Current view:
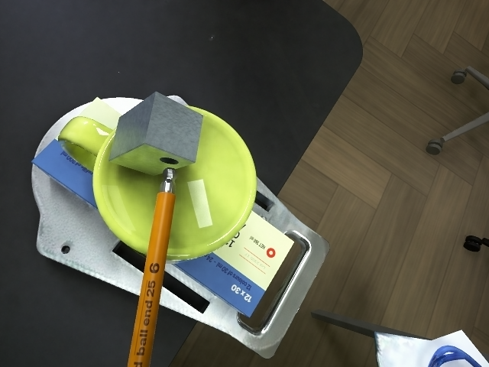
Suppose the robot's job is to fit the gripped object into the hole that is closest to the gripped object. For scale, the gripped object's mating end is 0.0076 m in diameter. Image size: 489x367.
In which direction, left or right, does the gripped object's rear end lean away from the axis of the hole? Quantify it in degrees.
Right, 1 degree

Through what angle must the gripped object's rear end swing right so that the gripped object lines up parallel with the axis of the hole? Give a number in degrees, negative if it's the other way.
-1

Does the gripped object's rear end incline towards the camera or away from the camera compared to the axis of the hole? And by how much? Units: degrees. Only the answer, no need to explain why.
Towards, 5 degrees

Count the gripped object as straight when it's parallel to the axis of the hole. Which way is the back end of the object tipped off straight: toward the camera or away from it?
The back end is tipped toward the camera.

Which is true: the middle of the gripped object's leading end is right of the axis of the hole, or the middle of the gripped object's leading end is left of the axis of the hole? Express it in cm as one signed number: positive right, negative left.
0.15

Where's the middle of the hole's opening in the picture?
(169, 160)

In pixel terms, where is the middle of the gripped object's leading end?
(171, 169)

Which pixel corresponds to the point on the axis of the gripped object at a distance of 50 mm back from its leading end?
(150, 290)

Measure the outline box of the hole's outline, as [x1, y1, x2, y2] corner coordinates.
[159, 157, 178, 164]

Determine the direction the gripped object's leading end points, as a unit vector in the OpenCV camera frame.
[0.07, -0.93, 0.35]

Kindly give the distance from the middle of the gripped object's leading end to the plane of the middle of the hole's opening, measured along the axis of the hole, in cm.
0.34 cm

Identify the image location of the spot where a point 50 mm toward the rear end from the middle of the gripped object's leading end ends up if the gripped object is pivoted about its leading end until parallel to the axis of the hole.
(148, 289)

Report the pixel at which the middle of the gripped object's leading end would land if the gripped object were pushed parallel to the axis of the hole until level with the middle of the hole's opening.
(172, 162)

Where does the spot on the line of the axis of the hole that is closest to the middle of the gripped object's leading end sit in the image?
(167, 168)

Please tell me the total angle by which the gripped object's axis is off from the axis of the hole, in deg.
5 degrees
